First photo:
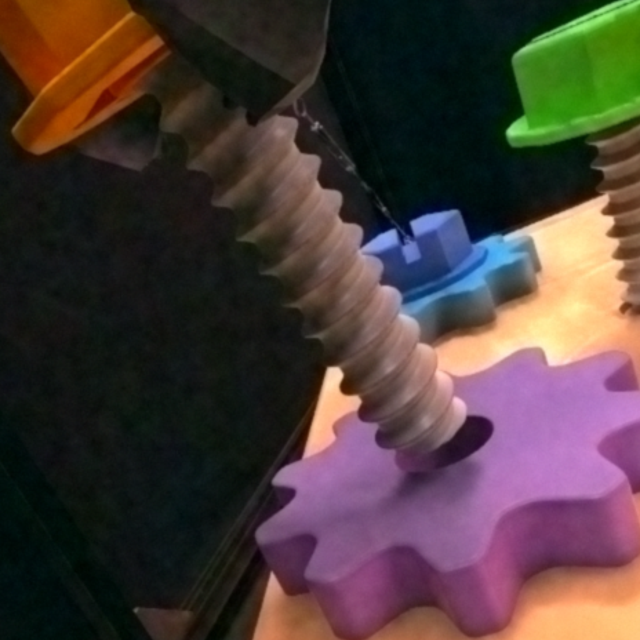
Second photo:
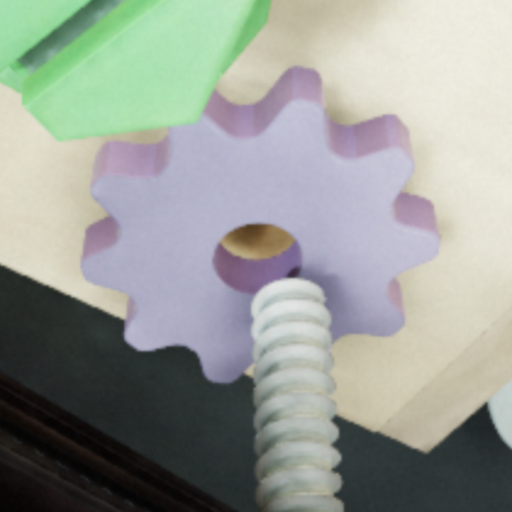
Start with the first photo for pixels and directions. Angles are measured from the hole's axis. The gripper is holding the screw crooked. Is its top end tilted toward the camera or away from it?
toward
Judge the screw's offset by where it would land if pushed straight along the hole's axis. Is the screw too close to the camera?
Yes.
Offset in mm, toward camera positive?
5.6 mm
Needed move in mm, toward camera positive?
-5.6 mm
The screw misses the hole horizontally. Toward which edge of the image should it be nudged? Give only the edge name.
right
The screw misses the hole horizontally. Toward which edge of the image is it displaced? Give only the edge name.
left
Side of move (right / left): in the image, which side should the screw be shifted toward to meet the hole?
Right
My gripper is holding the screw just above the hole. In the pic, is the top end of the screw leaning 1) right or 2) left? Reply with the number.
2
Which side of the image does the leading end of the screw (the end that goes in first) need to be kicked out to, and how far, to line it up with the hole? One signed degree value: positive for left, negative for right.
9°
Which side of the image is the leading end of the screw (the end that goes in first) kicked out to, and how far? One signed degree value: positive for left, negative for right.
-9°
